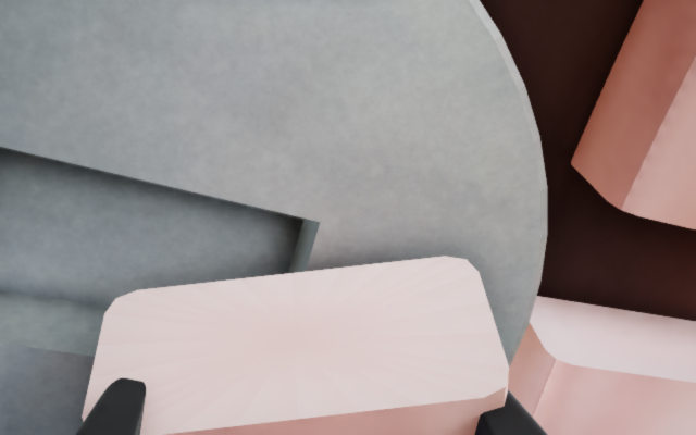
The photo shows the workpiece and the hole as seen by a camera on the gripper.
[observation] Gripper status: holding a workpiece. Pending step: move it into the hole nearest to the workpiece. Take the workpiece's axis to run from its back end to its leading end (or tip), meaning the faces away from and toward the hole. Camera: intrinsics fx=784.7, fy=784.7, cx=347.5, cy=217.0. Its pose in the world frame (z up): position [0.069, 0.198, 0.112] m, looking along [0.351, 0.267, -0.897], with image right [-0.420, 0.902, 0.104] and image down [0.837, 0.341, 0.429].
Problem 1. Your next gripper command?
Swing the workpiece's back end 13° toward the camera, pivoting on its leading end. Turn it 23° clockwise, as seen from its back end. Move the workpiece 20.8 mm left and 3.7 mm toward the camera. Then slide it straight in.
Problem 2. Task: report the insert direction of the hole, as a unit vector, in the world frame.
[0.00, 0.00, -1.00]
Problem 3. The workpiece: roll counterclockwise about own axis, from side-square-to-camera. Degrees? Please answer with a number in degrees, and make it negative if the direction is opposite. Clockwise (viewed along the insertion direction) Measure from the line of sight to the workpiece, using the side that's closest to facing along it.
5
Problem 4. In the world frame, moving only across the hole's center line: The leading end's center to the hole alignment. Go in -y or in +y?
-y
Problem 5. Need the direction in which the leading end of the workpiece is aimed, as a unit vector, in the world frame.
[-0.21, -0.08, -0.97]
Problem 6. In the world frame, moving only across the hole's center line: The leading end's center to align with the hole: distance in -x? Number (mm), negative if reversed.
-2.5
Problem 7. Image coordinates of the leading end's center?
(305, 348)
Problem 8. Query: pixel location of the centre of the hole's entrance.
(132, 275)
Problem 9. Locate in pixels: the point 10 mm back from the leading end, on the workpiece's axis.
(309, 418)
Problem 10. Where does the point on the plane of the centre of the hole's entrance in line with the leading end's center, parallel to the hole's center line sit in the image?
(302, 313)
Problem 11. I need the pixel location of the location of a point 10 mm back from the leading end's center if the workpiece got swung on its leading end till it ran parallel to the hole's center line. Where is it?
(311, 403)
